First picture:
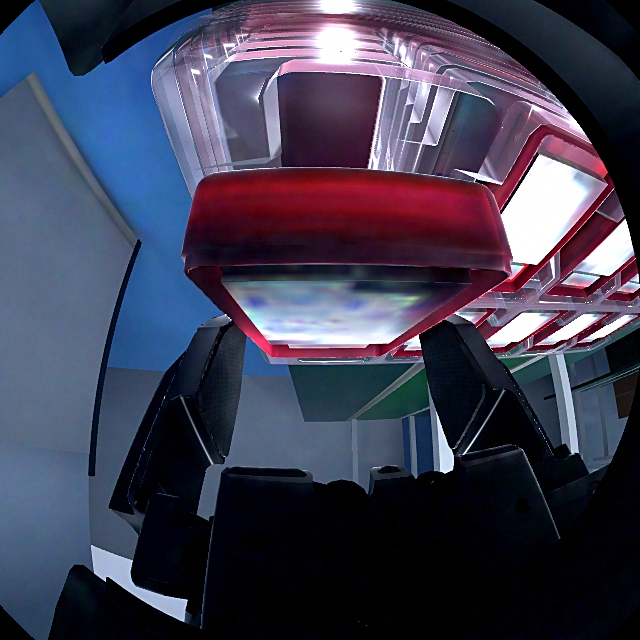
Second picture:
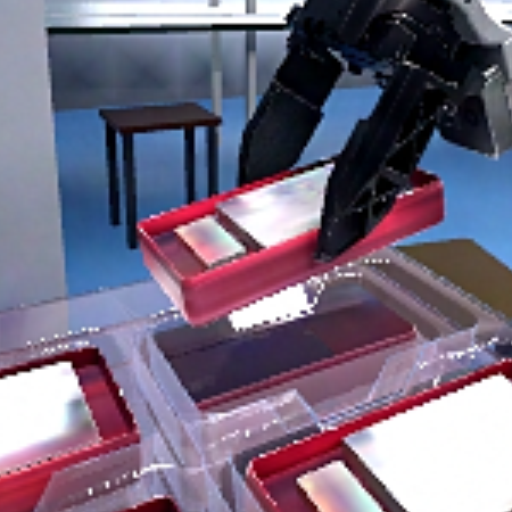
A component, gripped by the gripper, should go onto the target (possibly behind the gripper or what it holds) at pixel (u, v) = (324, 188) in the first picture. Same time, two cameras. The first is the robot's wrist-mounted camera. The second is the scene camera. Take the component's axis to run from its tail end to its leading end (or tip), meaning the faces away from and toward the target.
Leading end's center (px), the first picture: (333, 281)
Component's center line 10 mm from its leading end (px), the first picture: (334, 309)
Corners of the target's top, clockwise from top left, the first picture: (273, 67), (387, 71), (352, 261), (289, 261)
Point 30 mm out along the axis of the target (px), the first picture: (326, 239)
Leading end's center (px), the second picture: (298, 242)
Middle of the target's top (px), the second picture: (294, 344)
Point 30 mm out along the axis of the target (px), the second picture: (295, 281)
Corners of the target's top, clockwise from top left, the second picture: (153, 359), (376, 296), (422, 330), (183, 409)
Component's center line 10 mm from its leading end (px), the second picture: (295, 221)
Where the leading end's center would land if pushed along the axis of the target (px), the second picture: (296, 346)
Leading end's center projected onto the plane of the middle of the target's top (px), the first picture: (329, 189)
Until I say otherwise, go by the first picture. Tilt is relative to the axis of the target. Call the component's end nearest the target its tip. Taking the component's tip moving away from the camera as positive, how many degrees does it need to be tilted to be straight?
10°
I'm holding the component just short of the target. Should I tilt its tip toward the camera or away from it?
Away from the camera.
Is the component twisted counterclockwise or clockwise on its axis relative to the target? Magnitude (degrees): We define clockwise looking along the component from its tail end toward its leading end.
0°
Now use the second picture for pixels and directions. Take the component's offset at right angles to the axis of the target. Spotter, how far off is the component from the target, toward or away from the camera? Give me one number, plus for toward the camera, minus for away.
+1.9 mm
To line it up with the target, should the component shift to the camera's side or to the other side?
the other side
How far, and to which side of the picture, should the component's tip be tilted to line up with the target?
9° to the left
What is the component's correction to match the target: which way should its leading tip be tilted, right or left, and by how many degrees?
Left, 9 degrees
